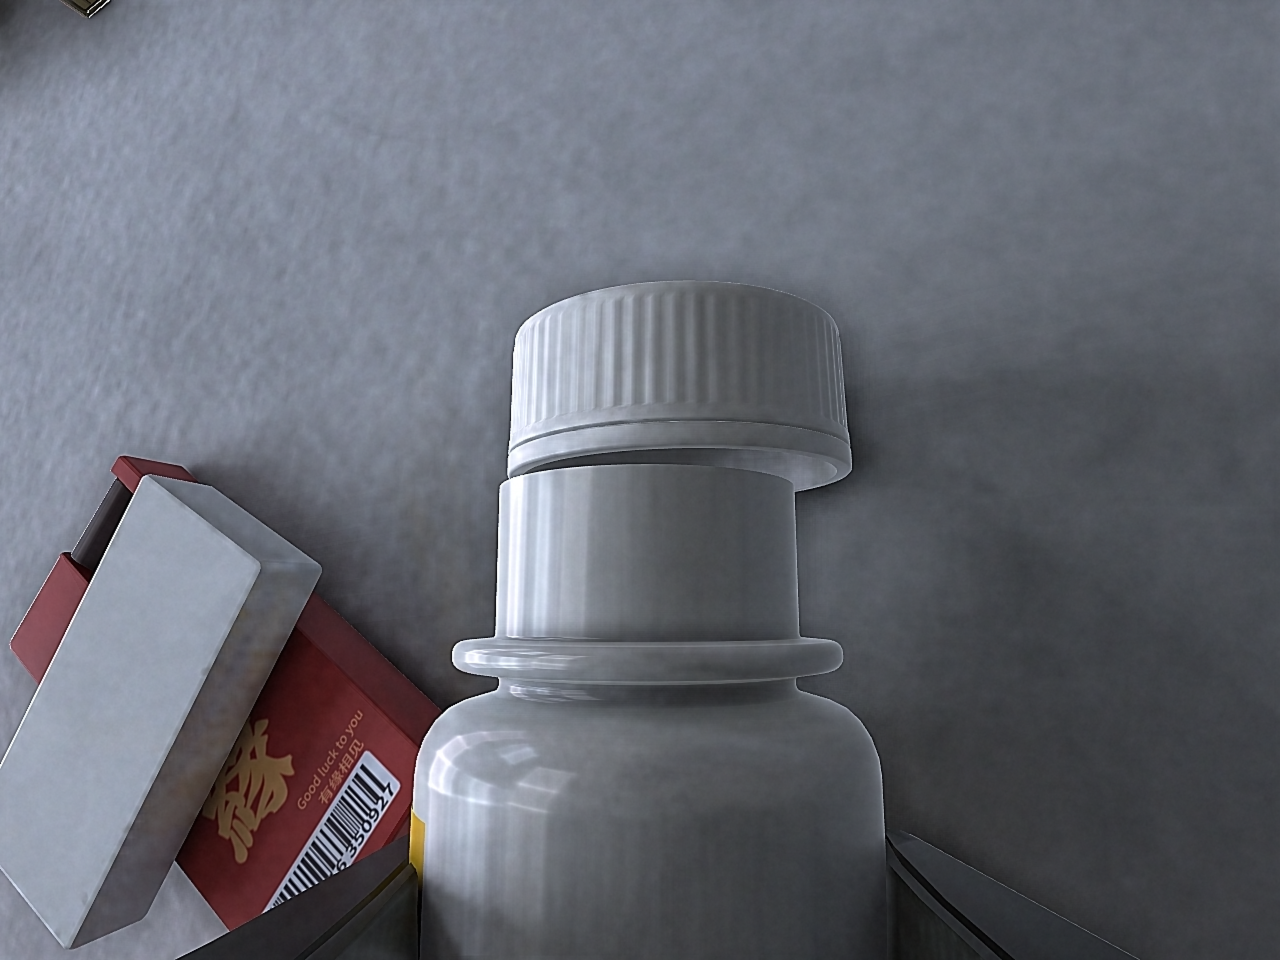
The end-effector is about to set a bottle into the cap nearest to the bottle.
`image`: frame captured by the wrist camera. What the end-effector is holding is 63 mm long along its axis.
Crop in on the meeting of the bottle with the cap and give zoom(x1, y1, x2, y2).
zoom(260, 170, 1050, 960)
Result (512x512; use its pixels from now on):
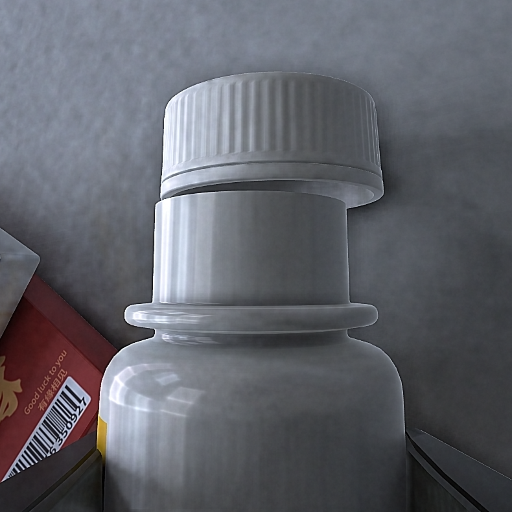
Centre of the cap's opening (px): x=271, y=200
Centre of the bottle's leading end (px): x=250, y=208
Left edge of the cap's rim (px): x=170, y=202
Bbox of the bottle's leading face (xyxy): [155, 190, 345, 220]
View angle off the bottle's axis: 81°
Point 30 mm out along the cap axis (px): x=275, y=413
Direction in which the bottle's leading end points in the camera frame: [0.00, -0.99, 0.17]
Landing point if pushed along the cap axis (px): x=250, y=190

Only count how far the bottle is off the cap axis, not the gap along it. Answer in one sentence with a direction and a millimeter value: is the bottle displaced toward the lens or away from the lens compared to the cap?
It is displaced 8.4 mm toward the lens.

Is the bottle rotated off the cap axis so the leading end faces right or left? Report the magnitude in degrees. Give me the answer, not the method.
1° right

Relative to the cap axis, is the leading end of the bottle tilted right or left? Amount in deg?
1° right
